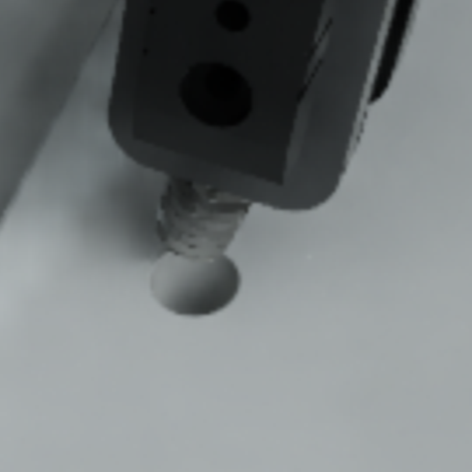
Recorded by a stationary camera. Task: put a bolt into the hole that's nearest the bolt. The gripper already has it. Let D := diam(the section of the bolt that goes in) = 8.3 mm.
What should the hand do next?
Swing the bolt's top 22° to the left and 7° toward the viewer, pivoting on its bottom. Move the bolt 3 mm toward the viewer. Then push it straight in.
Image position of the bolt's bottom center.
[188, 234]
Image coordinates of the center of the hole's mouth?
[194, 279]
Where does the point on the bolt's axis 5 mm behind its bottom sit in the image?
[206, 200]
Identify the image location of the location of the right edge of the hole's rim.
[239, 278]
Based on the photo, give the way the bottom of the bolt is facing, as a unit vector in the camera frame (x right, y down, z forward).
[-0.24, 0.64, 0.73]
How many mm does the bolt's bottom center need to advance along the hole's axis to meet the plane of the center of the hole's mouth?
4 mm
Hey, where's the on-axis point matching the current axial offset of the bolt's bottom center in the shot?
[193, 253]
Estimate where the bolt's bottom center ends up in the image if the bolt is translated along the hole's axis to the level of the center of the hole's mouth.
[189, 261]
